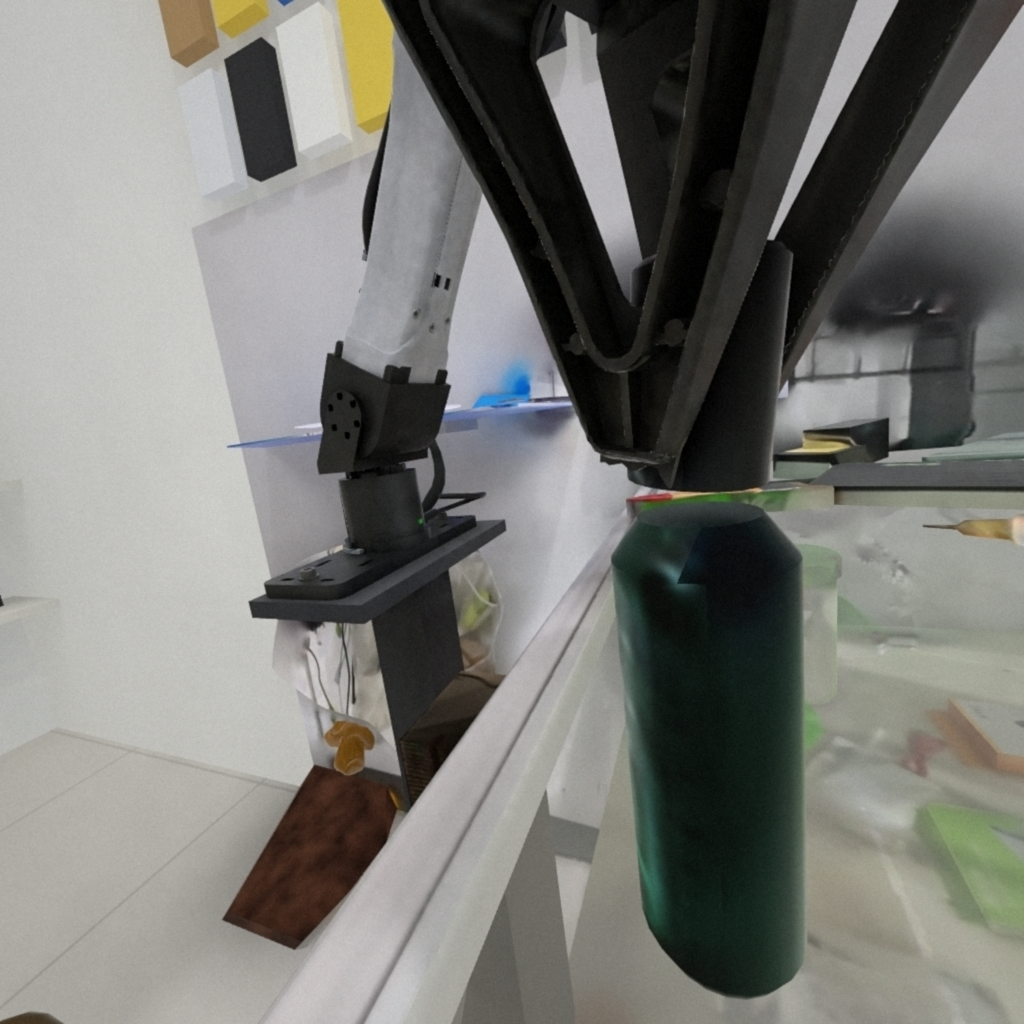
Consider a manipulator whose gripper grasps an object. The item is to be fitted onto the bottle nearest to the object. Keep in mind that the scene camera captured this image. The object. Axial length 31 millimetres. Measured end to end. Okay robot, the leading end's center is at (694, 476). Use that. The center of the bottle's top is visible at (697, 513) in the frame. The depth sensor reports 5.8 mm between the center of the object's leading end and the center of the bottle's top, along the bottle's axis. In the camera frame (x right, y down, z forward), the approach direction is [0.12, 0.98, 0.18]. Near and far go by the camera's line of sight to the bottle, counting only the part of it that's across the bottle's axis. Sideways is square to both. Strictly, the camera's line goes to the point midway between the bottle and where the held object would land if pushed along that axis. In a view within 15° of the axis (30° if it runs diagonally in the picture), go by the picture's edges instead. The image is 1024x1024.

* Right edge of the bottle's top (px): (769, 509)
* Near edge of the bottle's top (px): (698, 528)
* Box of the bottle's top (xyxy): [632, 500, 769, 528]
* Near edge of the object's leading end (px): (694, 492)
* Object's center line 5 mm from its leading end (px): (696, 445)
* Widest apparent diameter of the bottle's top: 137 px
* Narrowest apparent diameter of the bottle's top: 28 px
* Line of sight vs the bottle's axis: 78°
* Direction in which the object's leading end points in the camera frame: [0.05, 0.96, 0.28]
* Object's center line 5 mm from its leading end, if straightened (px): (693, 445)
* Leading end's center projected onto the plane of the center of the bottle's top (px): (696, 512)

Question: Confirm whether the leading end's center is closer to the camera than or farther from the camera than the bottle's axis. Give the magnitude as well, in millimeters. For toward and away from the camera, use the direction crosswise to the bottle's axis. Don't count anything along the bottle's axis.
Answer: Farther, 0.6 mm

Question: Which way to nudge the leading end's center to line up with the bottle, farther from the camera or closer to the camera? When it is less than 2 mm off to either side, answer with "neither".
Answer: neither

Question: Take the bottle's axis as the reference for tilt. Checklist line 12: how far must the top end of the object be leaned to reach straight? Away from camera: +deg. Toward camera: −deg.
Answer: 4°

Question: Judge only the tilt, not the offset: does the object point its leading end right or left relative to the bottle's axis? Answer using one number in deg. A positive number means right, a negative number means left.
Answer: -6

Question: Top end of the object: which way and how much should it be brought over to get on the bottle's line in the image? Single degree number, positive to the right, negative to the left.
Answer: -6°
